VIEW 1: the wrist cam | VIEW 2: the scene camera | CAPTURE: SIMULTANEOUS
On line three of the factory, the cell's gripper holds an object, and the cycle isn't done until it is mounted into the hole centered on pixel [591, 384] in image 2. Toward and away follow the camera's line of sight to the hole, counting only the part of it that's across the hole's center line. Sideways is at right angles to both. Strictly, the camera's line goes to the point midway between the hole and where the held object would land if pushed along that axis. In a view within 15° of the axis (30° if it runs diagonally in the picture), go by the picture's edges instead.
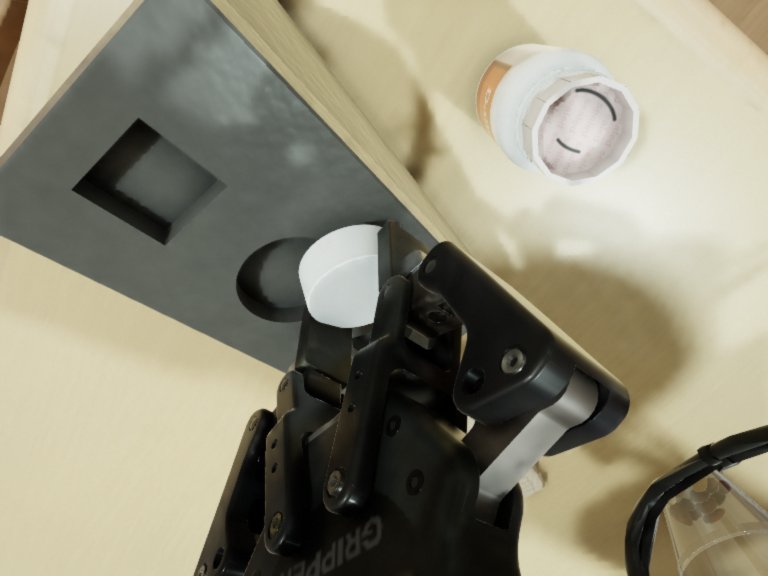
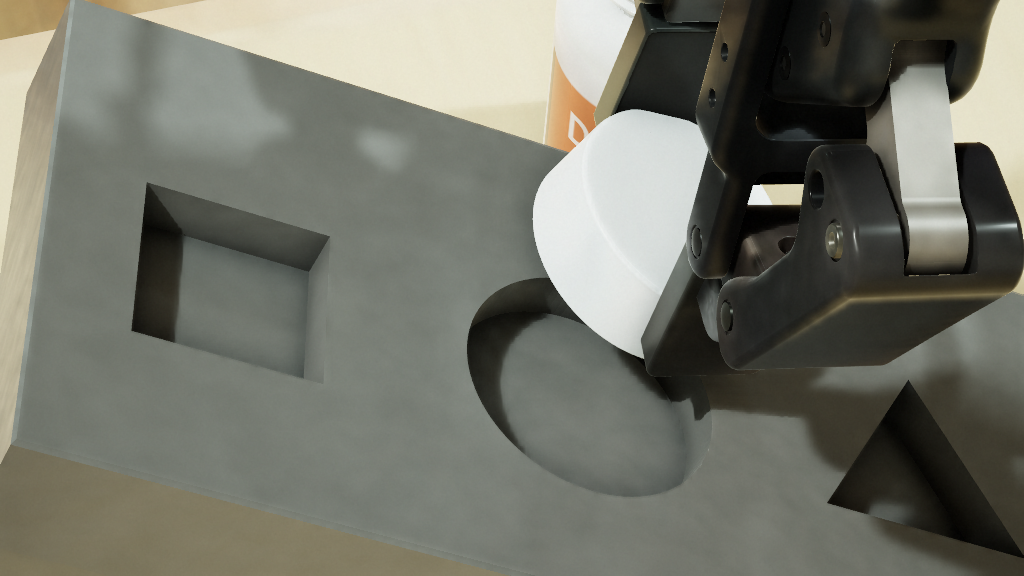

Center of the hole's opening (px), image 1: [294, 282]
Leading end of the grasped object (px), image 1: [351, 264]
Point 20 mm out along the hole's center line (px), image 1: [301, 315]
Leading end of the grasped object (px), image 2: [634, 259]
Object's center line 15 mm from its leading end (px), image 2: [681, 215]
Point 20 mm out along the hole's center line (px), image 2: [640, 316]
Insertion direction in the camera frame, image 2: [-0.41, 0.61, 0.68]
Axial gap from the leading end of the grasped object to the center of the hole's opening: 7.6 mm
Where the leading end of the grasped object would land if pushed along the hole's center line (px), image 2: [616, 284]
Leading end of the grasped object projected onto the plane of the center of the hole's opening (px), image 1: [347, 253]
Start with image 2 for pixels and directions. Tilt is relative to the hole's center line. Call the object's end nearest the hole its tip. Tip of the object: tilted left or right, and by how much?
Left by 9°
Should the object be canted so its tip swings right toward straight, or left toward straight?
Right
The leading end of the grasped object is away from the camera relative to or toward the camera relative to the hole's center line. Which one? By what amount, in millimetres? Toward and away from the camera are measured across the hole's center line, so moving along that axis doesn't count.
Away, 25.6 mm
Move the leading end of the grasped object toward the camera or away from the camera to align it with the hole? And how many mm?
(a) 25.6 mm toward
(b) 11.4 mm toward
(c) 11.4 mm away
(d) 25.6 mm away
a
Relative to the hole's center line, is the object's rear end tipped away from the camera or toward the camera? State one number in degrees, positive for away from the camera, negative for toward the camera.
0
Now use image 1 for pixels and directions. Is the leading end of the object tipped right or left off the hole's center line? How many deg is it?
0°
